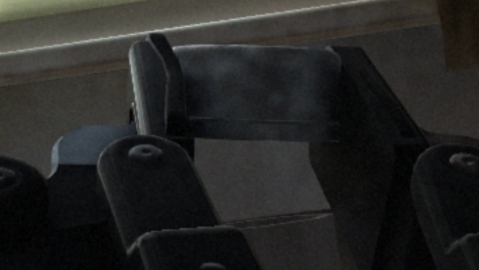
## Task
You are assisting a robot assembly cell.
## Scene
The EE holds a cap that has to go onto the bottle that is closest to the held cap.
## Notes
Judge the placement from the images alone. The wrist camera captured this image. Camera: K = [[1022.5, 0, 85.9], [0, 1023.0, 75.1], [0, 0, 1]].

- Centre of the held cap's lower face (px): (249, 137)
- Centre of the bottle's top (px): (258, 222)
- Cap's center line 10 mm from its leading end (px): (250, 75)
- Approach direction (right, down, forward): [0.12, 0.99, -0.11]
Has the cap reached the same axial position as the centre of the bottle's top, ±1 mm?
No
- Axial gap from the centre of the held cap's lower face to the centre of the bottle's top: 13.5 mm
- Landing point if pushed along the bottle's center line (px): (261, 221)
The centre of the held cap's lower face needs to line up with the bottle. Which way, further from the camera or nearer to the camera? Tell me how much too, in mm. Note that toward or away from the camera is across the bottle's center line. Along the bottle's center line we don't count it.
Unclear from this view: probably between 16.0 mm nearer and 0.0 mm. A closer look or another angle would help.
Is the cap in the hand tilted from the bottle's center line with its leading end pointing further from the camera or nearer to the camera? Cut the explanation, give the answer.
Further
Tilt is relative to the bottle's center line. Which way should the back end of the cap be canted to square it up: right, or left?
It should be canted left.
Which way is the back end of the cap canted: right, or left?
It's canted right.
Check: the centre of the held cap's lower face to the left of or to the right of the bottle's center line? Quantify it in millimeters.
0.5 mm right
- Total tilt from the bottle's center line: 10 deg
